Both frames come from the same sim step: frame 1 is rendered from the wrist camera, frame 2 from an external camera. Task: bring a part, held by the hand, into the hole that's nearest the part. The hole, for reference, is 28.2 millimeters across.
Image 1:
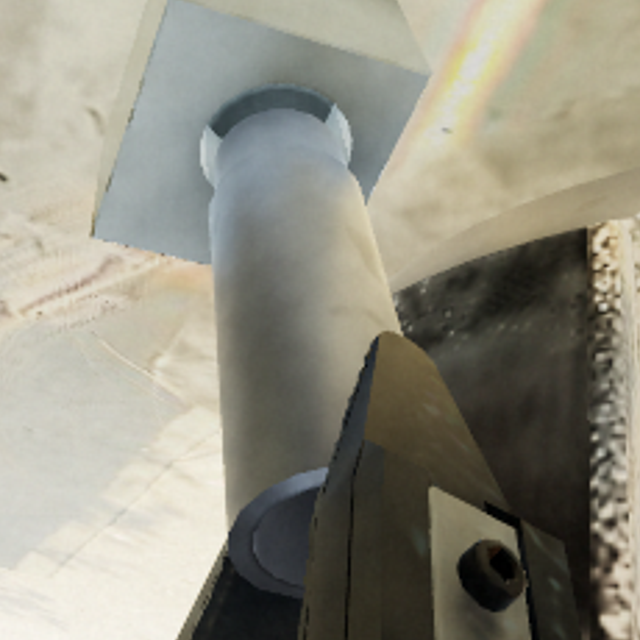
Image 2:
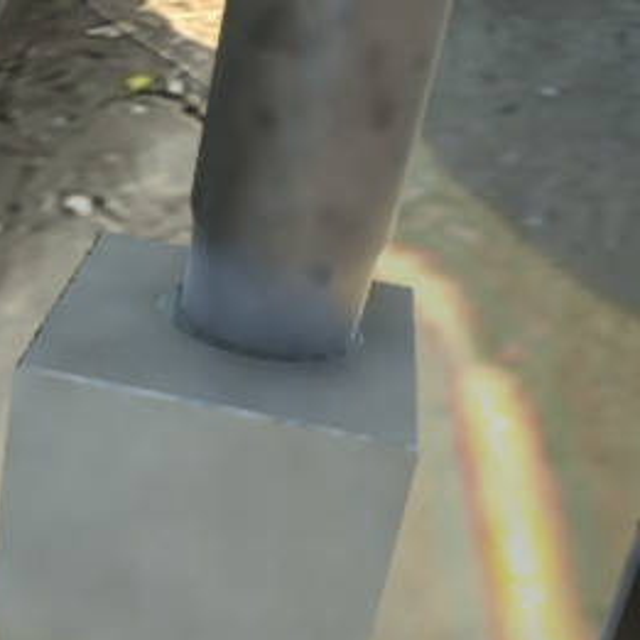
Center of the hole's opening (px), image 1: (276, 151)
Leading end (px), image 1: (278, 163)
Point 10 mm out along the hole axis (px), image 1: (280, 180)
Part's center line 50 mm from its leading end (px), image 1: (311, 361)
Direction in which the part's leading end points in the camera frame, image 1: [-0.07, -0.56, 0.82]
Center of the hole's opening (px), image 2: (260, 317)
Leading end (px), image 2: (268, 314)
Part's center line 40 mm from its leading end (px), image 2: (331, 25)
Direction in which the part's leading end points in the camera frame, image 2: [-0.11, 0.89, 0.45]
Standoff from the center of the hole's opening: 1.3 mm
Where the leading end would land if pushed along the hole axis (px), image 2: (266, 323)
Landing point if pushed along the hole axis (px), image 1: (277, 160)

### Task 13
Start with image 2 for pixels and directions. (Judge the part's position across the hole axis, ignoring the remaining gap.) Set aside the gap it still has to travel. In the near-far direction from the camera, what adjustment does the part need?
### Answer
Move it farther from the camera.

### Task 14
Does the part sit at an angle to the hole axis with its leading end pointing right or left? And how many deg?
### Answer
Left, 1°

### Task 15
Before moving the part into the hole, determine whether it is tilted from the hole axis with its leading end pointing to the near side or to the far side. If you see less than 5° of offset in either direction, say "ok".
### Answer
ok
